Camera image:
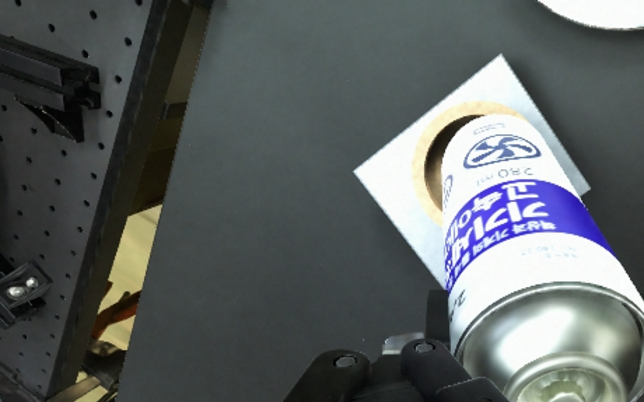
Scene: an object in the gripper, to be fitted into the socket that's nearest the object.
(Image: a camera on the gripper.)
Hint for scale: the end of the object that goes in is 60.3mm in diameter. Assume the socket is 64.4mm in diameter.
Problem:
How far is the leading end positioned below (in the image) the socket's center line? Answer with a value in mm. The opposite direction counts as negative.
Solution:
-3.4
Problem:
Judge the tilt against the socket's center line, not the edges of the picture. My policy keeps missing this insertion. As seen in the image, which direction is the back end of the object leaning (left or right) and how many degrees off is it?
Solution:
Right, 2.3 degrees
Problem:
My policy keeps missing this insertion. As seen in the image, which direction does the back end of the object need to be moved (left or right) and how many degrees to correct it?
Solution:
Left, 2.3 degrees
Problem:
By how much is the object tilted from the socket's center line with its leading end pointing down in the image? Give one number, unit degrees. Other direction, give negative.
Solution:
-17.6
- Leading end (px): (494, 166)
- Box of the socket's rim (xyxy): [424, 114, 533, 225]
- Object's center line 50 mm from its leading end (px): (505, 202)
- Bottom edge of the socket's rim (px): (477, 226)
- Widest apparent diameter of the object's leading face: 104 px
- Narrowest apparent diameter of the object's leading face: 97 px
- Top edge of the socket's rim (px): (479, 114)
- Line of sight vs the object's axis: 20.7°
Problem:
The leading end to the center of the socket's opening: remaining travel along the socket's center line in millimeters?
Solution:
Unclear from nearly end-on: probably 0 to 15 mm. A look from the side would help.
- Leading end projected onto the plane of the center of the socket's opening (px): (493, 165)
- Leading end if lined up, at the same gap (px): (479, 172)
